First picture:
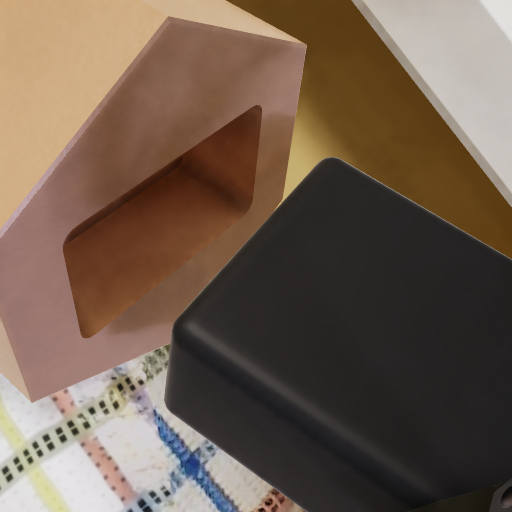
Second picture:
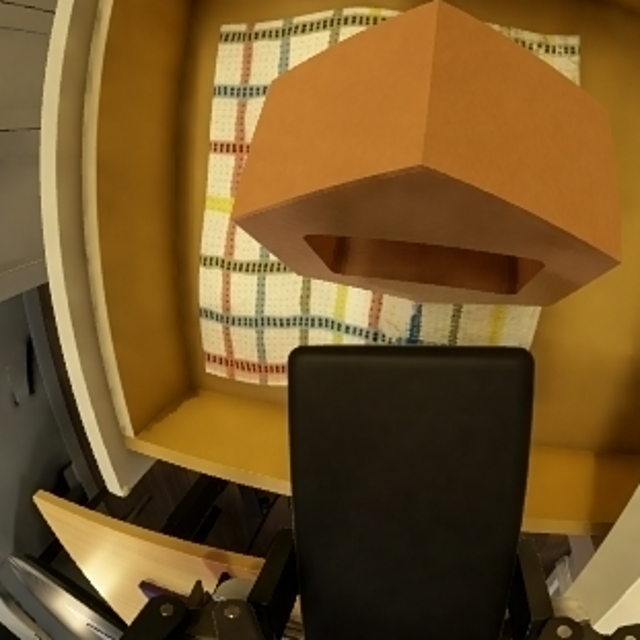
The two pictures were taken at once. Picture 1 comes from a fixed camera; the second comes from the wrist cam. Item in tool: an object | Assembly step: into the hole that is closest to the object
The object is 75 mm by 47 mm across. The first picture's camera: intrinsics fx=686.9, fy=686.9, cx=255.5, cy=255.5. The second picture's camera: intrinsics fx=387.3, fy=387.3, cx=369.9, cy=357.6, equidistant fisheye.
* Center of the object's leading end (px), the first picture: (243, 274)
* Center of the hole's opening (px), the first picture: (173, 220)
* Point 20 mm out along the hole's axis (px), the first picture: (224, 257)
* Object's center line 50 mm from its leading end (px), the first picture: (398, 375)
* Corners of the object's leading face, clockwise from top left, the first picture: (325, 150), (294, 242), (159, 402), (167, 322)
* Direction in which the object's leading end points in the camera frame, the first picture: [-0.82, -0.53, 0.22]
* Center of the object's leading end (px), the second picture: (412, 344)
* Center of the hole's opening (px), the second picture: (423, 266)
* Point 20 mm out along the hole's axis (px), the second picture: (416, 323)
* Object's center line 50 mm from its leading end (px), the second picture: (409, 485)
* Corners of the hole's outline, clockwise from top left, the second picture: (298, 233), (549, 262), (513, 296), (333, 274)
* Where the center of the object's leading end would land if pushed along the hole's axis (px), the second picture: (422, 267)
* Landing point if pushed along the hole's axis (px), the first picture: (173, 223)
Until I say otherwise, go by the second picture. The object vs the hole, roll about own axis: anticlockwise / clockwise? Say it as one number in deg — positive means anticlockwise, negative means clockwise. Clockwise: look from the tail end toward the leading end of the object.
0
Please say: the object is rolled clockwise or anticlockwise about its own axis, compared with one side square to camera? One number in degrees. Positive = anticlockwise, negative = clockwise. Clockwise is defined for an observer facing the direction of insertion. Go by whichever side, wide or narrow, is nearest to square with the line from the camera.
2
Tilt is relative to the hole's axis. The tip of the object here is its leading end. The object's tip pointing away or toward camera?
toward
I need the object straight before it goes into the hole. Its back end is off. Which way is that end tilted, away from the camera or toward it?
Away from the camera.
